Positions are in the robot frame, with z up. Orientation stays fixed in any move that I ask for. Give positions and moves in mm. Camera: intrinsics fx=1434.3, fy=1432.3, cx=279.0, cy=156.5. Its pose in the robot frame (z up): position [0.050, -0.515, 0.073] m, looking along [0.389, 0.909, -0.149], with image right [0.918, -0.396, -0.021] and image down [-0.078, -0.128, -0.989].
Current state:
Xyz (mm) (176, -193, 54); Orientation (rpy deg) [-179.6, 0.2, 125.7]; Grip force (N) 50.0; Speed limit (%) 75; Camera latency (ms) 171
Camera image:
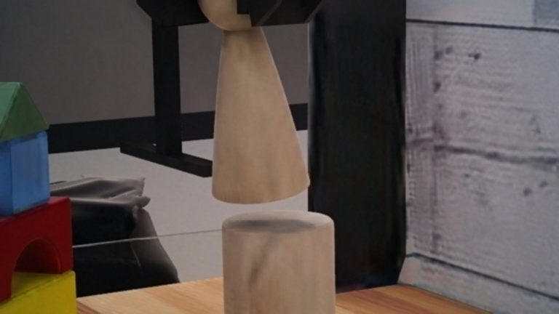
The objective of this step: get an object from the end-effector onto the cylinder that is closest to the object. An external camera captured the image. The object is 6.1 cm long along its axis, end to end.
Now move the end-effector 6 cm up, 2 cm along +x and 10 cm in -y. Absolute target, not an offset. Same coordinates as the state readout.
(196, -293, 114)

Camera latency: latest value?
171 ms
